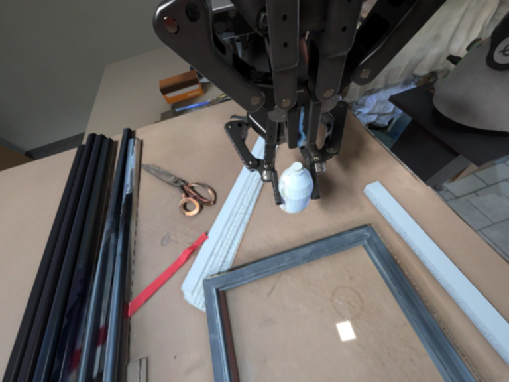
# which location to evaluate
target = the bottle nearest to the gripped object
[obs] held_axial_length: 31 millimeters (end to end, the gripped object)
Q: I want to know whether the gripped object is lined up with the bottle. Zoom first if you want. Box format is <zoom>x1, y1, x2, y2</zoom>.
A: <zoom>260, 80, 370, 190</zoom>
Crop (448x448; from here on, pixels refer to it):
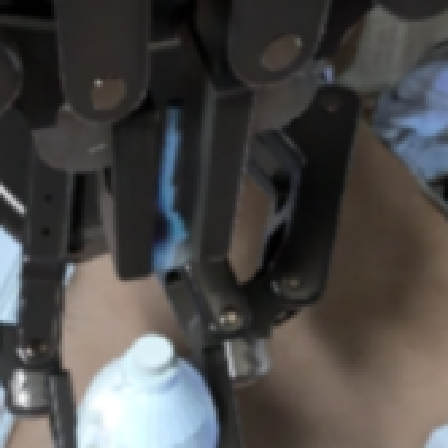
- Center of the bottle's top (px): (152, 350)
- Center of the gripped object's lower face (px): (164, 245)
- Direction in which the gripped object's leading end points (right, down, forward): [0.15, 0.51, 0.85]
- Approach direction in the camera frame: [0.14, 0.50, 0.85]
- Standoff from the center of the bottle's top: 24.4 mm
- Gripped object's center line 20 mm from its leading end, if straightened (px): (173, 163)
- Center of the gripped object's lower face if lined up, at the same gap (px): (160, 274)
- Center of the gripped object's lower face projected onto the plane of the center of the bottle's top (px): (155, 323)
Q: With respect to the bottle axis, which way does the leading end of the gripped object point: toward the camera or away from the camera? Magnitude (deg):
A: 1° toward
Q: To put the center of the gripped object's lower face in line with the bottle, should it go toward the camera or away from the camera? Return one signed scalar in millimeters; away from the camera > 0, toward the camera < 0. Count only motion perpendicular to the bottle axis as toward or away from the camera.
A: -7.9
